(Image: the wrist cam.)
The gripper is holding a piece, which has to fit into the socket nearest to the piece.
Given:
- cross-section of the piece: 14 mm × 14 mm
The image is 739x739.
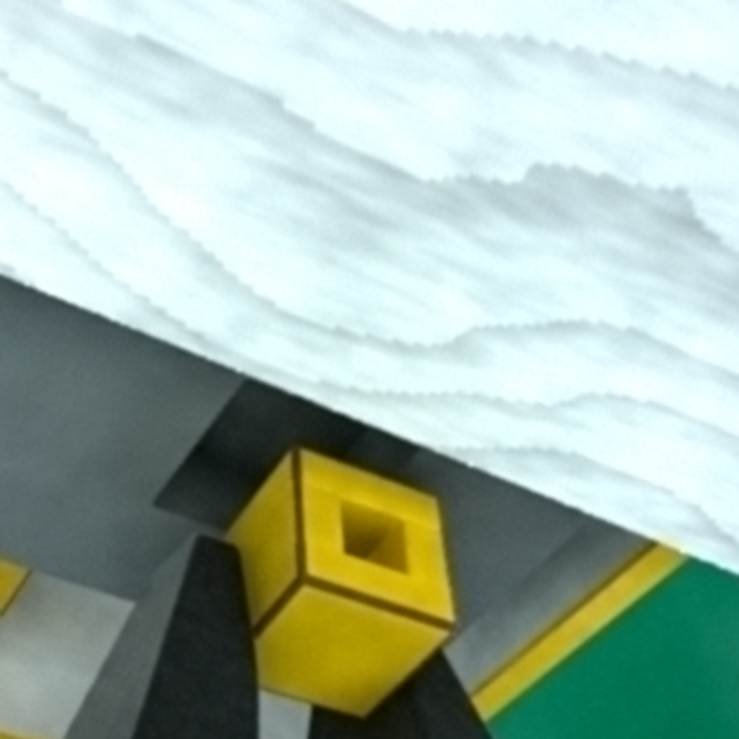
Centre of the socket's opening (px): (283, 476)
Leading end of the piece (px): (326, 520)
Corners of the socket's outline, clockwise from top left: (246, 376), (422, 447), (315, 562), (149, 505)
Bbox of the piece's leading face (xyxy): [214, 441, 441, 590]
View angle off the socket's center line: 47°
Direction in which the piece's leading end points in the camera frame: [-0.02, -0.75, 0.66]
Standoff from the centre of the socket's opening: 4 mm
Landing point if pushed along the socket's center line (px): (322, 487)
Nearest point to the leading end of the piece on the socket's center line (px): (285, 509)

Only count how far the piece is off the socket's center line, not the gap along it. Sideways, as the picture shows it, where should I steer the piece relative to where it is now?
Further left

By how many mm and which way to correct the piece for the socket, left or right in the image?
3 mm left

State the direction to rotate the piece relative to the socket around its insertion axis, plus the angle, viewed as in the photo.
clockwise, 2°

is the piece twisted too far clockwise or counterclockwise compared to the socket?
counterclockwise

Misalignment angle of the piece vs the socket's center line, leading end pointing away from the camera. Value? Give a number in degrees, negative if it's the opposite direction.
0

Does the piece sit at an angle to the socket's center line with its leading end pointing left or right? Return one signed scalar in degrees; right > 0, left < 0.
1

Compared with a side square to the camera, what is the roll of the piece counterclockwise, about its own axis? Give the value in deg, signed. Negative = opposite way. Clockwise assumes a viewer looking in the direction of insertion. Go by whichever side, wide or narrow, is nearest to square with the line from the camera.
-33

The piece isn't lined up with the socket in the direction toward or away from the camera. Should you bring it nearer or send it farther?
Nearer

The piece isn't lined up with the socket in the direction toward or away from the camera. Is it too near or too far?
Too far
